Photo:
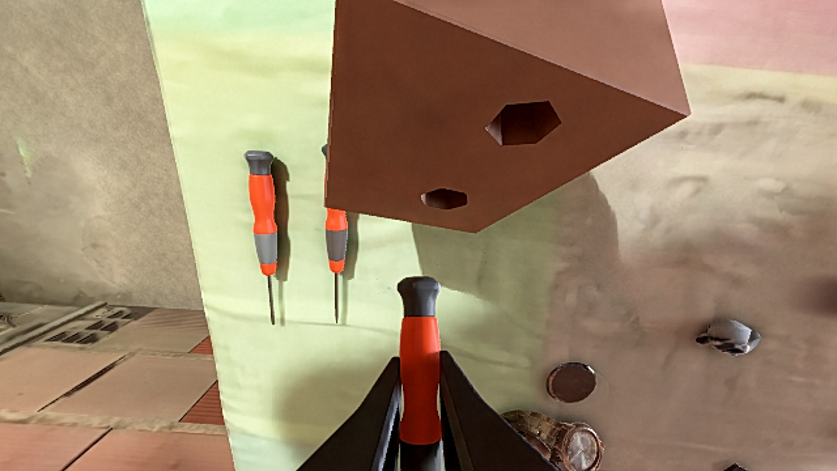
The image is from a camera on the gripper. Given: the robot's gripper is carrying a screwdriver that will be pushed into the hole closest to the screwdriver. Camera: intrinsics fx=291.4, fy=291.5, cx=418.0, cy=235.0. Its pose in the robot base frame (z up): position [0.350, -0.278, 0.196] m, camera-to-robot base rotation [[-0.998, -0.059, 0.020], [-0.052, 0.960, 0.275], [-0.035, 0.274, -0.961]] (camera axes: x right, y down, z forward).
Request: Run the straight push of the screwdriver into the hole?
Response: Not yet. Swing the screwdriver's rear end 4° left, pivoting on its leading end. Move the screwdriver 8 mm right and 10 mm closer to the camera. Then guide it straight in.
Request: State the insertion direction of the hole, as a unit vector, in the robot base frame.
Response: [0.00, -0.83, -0.55]
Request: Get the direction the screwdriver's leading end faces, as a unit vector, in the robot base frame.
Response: [0.07, -0.84, -0.54]
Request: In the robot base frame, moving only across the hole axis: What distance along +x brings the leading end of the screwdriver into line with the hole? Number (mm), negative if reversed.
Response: -8
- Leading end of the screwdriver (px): (418, 277)
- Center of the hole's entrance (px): (444, 199)
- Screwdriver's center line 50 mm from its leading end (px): (420, 425)
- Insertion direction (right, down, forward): [0.06, -0.95, 0.30]
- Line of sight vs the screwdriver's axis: 81°
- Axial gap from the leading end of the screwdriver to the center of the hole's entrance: 29 mm
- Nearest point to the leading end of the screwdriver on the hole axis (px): (441, 274)
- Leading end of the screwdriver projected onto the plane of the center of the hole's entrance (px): (423, 208)
